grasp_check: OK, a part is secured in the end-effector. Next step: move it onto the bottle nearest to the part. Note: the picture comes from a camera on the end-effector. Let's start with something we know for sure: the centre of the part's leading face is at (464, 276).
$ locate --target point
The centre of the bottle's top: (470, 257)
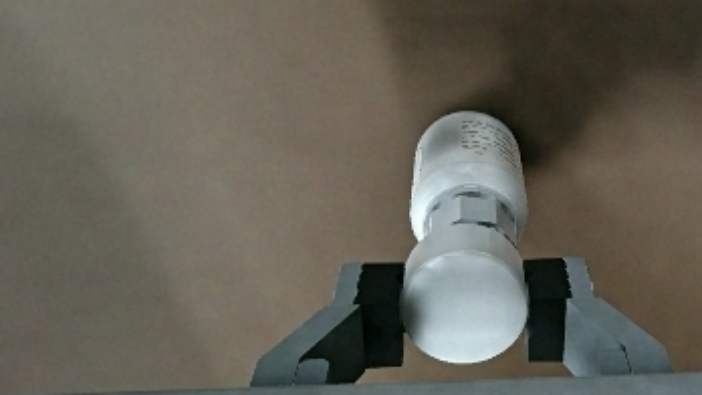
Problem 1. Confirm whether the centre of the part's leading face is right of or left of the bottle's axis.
Left

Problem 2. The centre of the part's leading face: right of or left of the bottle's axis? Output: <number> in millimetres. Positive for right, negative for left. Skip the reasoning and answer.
-2

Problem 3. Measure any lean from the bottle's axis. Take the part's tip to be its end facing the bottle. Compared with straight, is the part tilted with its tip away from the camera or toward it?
It's tilted with its tip away from the camera.

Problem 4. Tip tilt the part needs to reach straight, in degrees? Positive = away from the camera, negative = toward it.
-7°

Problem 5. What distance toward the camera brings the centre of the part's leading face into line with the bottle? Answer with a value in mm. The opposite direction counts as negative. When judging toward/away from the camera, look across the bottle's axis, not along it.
-2

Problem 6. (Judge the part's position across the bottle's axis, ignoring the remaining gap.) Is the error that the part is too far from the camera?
No
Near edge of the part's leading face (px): (463, 222)
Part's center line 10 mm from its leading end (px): (464, 300)
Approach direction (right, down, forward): [-0.06, -0.40, 0.91]
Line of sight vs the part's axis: 32°
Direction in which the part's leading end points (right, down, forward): [-0.05, -0.29, 0.96]
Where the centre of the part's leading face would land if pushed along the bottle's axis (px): (464, 250)
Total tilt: 7°
